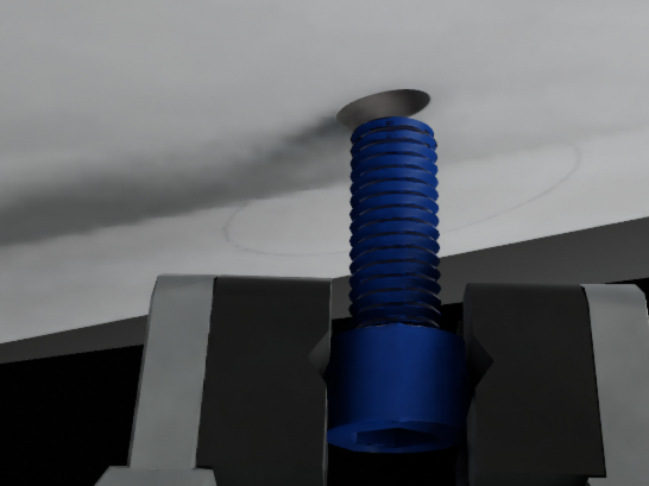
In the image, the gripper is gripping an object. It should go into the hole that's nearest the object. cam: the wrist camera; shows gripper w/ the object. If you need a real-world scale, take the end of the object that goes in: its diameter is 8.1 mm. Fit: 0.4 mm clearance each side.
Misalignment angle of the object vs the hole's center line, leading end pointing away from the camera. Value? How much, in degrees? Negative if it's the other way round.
+9
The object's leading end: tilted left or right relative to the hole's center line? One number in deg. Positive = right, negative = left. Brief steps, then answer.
Leading end at [393, 136]
20 mm back along its center line: [395, 342]
If it were straight, that would be at [441, 343]
The difference has a component of 43.9 px left
At about 11.35 px/mm, that's 43.9 / 11.35 = 3.9 mm
Its back end leans asin(3.9 / 20) = 11° that way, so its leading end points right
Answer: +11
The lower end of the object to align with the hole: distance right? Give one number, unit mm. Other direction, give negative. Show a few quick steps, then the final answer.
Leading end at [393, 136], hole at [383, 110]
Gap along the axis ≈ 2.9 mm
Pushed straight in, it lands at [387, 108]
Its miss has a component of 4.2 px right
Scale that way ≈ 10.45 px/mm
Offset = 4.2 / 10.45 = 0.4 mm
Answer: -0.4
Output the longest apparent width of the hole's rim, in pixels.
94 px
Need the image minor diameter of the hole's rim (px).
32 px
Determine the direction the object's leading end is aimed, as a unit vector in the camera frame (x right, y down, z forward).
[0.00, -0.89, 0.45]
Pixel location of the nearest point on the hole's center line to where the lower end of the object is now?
[389, 138]
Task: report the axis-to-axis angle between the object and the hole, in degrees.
14°
